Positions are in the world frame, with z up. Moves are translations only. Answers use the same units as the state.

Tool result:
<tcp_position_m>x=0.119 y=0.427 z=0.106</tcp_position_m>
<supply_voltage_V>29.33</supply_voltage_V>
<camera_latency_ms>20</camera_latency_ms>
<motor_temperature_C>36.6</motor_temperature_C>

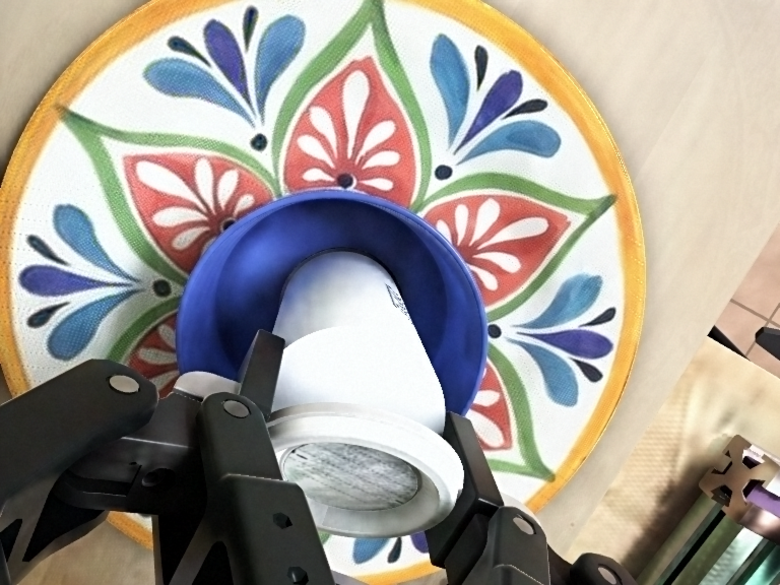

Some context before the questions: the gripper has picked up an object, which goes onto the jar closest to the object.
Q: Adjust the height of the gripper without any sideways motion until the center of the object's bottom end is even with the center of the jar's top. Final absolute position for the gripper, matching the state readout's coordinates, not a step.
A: x=0.119 y=0.427 z=0.089

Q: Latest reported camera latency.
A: 20 ms

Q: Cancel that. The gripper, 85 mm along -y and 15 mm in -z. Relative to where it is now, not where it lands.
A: x=0.000 y=-0.085 z=-0.015
